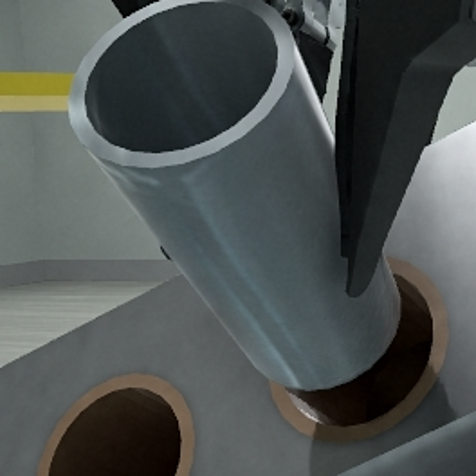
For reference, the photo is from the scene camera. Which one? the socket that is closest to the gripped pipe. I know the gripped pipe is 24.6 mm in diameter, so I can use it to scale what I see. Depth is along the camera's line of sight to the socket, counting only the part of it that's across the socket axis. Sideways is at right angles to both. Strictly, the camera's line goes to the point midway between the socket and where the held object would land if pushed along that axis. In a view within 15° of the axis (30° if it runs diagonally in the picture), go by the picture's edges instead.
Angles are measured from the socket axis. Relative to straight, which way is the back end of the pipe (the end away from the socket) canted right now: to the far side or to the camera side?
Camera side
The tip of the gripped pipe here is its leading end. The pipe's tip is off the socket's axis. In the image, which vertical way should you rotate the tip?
Up
